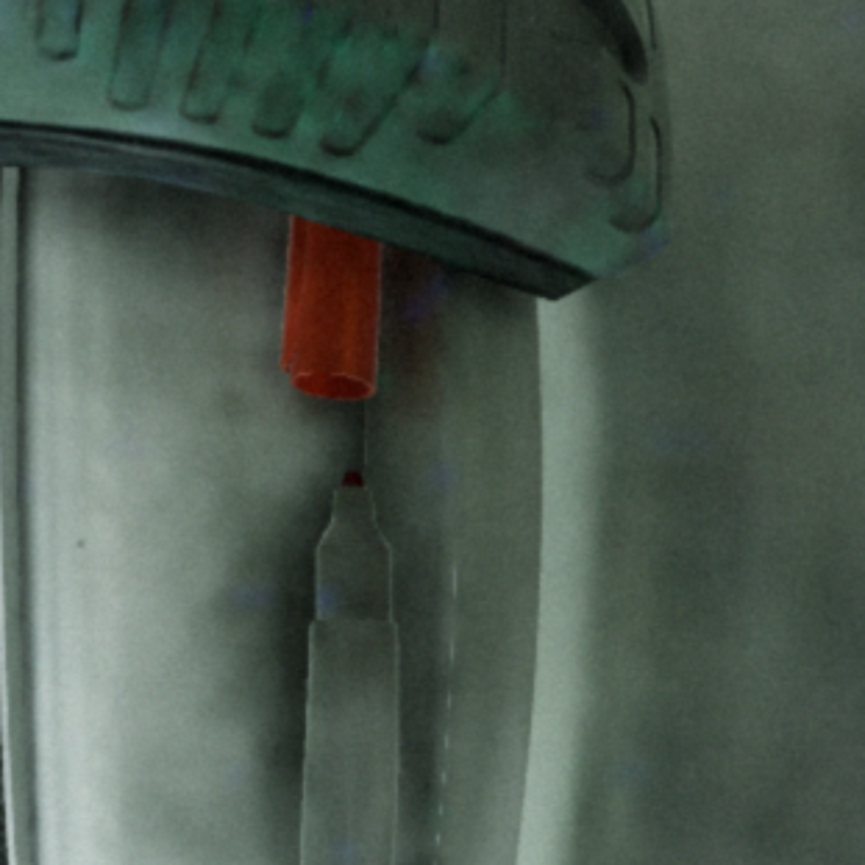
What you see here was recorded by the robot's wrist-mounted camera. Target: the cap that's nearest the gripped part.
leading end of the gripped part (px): [352, 471]
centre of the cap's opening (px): [332, 386]
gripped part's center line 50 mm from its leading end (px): [352, 732]
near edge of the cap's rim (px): [332, 373]
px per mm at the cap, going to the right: 5.5
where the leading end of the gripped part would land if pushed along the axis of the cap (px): [359, 392]
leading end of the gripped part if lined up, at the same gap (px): [325, 466]

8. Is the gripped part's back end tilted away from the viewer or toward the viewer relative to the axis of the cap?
toward

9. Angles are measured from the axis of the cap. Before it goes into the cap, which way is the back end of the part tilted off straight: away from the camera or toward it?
The back end is tilted 6° toward the camera.

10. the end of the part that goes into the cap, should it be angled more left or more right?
right

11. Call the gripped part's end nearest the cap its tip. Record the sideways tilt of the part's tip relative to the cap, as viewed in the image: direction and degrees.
Left, 6°

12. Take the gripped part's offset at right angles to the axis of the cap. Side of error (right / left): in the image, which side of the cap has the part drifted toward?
Right

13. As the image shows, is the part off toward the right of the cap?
Yes
